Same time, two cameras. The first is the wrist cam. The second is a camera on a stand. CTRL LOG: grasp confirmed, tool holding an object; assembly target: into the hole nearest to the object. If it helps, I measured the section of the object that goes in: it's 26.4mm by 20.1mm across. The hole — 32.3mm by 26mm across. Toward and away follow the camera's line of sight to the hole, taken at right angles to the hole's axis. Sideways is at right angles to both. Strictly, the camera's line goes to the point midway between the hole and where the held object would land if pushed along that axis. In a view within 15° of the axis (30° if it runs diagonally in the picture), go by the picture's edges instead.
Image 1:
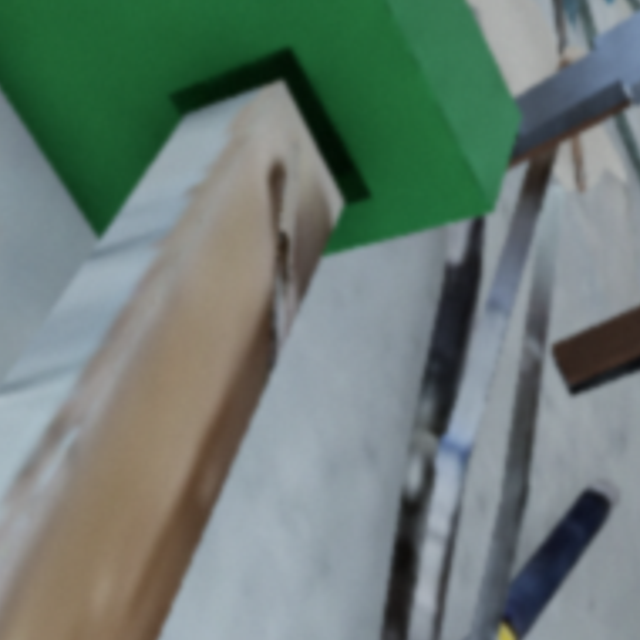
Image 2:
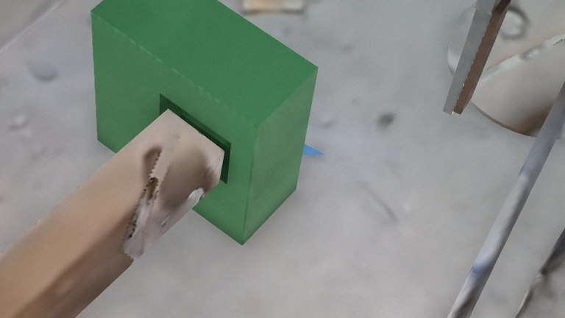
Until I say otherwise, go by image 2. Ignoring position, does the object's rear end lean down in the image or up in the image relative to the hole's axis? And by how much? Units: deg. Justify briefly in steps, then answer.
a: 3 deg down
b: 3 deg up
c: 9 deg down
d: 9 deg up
Leading end at (194, 145)
50 mm back along its center line: (93, 231)
If it were straight, that would be at (98, 237)
The difference has a component of 8.0 px up in the image
At about 2.99 px/mm, that's 8.0 / 2.99 = 2.7 mm
Its rear end leans asin(2.7 / 50) = 3° that way, so its leading end points down in the image
Answer: b

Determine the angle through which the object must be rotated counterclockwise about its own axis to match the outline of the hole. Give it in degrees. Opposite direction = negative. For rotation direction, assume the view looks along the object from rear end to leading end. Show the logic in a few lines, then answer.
Across its leading end, its midline runs from (168, 123) to (222, 167)
Matched to the hole, that would run from (168, 124) to (222, 166)
So it's rolled about 2° clockwise
Answer: 2

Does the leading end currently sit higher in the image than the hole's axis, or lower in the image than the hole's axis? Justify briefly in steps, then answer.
Leading end at (194, 145), hole at (193, 139)
Gap along the axis ≈ 1.1 mm
Pushed straight in, it lands at (196, 143)
Its miss has a component of 5.0 px down in the image
Scale that way ≈ 2.82 px/mm
Offset = 5.0 / 2.82 = 1.8 mm
Answer: lower
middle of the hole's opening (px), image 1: (269, 145)
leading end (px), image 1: (265, 157)
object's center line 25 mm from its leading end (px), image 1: (221, 228)
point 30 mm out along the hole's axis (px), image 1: (214, 240)
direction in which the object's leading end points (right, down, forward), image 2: [0.64, -0.58, 0.50]
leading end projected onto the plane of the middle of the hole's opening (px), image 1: (267, 153)
